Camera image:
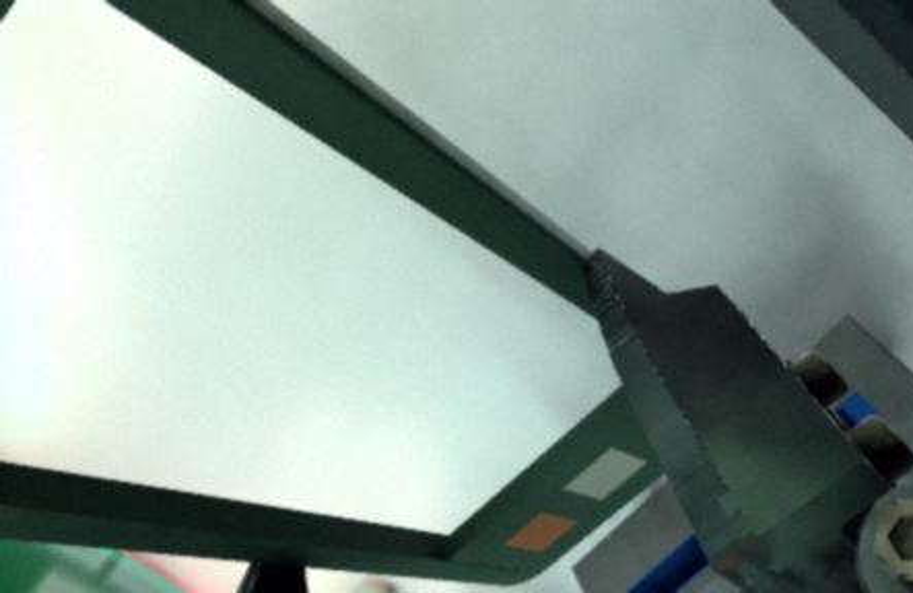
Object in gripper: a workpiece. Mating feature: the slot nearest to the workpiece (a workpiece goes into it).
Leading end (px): (630, 485)
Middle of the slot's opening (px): (738, 516)
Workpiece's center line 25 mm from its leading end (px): (573, 466)
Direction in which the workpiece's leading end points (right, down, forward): [0.59, 0.36, 0.73]
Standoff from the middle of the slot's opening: 35.5 mm
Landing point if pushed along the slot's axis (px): (701, 505)
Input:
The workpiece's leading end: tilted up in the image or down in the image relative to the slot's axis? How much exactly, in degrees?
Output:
1.4 deg down
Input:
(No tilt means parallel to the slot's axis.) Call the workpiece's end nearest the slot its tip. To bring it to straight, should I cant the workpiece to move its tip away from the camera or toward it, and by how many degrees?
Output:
Tip toward the camera, 4.5°
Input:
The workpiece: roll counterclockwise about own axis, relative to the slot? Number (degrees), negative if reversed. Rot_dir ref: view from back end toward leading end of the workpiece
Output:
-1.8
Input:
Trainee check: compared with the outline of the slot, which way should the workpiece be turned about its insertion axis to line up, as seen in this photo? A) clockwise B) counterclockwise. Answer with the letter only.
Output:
B
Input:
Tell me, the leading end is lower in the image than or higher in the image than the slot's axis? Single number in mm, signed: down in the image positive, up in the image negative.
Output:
-0.3
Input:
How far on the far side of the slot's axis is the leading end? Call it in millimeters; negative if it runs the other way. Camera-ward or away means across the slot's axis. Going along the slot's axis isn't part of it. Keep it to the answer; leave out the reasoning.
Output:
+10.9
